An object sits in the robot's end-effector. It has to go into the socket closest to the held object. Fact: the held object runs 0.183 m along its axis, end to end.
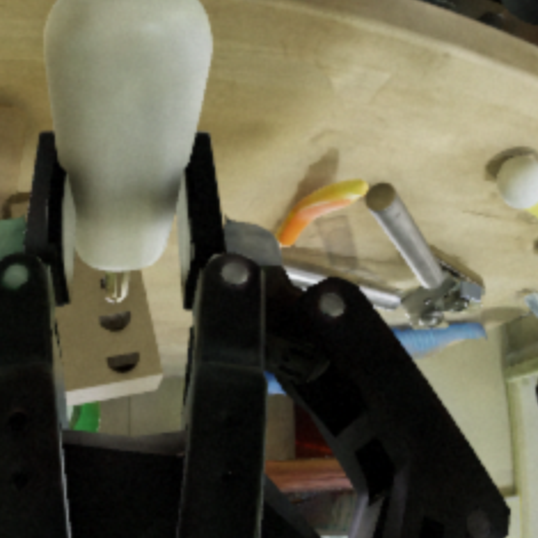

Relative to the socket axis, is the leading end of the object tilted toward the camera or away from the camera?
away
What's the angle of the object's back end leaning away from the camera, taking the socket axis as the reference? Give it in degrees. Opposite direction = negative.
-3
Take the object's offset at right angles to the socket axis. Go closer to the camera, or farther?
Closer.
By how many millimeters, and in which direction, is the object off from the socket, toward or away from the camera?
3.5 mm away from the camera
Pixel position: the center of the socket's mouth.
[116, 322]
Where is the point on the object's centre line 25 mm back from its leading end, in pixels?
[118, 285]
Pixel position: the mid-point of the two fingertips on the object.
[123, 158]
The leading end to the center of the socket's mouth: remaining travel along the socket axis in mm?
Hard to tell at this size: about 6 to 34 mm. A closer look would help.
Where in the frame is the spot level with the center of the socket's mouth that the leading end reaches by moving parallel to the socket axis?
[116, 315]
